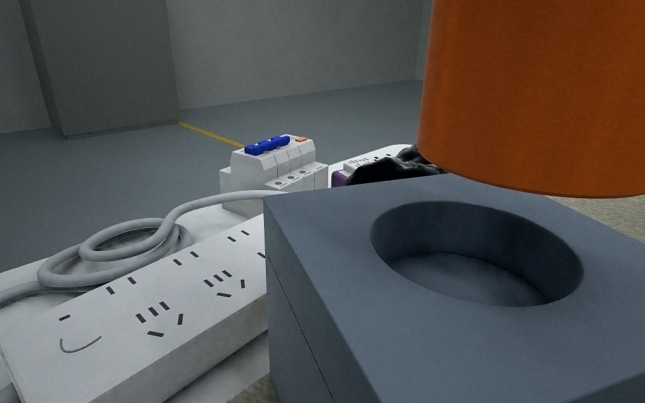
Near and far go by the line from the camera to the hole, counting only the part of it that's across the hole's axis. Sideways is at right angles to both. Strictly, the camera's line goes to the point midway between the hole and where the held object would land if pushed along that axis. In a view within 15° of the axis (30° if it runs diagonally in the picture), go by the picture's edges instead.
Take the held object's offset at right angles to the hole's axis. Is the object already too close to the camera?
Yes

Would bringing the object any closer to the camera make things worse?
Yes

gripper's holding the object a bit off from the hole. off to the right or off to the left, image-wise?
to the right
